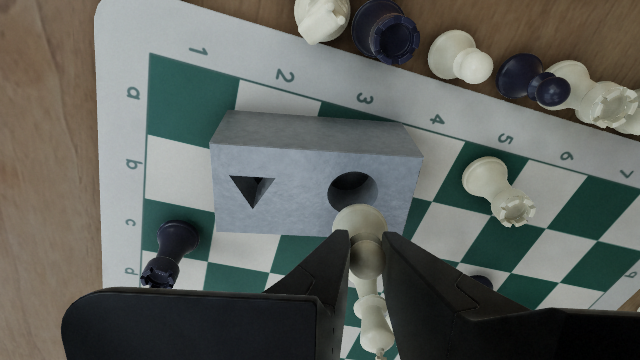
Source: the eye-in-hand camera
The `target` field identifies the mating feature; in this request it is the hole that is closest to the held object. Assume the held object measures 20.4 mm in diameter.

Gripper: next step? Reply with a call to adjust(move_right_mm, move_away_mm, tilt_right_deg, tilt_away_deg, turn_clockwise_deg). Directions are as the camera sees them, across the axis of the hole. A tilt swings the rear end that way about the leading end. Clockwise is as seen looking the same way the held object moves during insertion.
adjust(0.5, -3.7, 0, 19, 0)

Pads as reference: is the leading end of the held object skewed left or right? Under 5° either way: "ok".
ok

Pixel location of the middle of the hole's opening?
(352, 193)

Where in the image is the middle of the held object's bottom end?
(359, 228)

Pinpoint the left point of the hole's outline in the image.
(327, 199)

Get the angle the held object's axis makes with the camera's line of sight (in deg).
21

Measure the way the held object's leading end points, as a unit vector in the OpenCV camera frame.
[0.03, -0.21, 0.98]

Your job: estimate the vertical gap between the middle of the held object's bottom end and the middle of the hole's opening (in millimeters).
19

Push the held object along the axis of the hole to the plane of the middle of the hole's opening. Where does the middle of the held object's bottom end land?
(353, 201)

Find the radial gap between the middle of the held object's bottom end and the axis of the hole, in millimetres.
4
